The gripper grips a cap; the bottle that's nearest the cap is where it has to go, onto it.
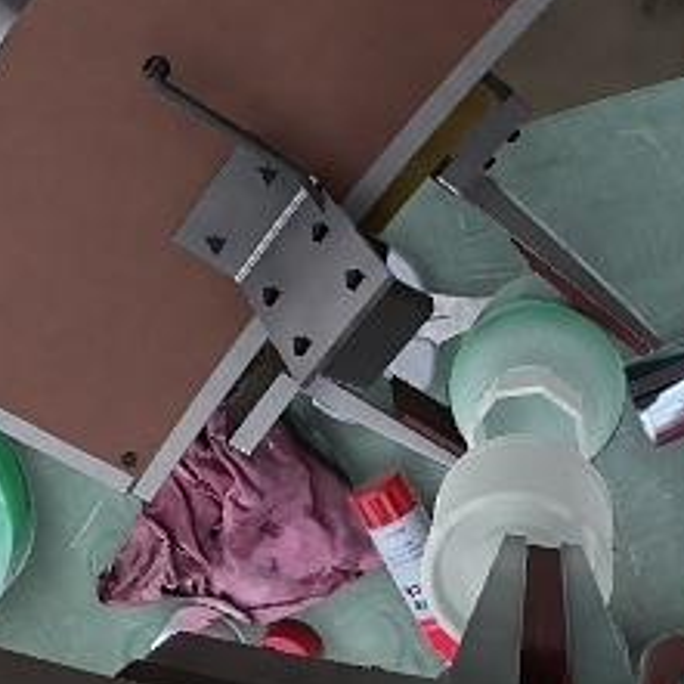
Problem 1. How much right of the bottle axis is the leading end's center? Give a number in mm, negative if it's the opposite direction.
2

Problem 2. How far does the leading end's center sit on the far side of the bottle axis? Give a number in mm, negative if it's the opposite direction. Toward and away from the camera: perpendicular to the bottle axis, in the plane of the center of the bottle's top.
4

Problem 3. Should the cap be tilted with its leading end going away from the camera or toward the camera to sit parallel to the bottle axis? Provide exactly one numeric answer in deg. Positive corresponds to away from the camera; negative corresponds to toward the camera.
0.7
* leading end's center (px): [524, 514]
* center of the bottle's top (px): [526, 444]
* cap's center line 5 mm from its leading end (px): [522, 526]
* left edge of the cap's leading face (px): [437, 499]
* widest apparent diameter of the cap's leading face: 175 px
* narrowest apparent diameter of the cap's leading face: 161 px
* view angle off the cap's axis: 23.0 degrees
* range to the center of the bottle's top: 18.2 cm
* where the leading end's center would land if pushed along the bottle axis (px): [532, 463]
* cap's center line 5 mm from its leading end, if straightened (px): [522, 525]
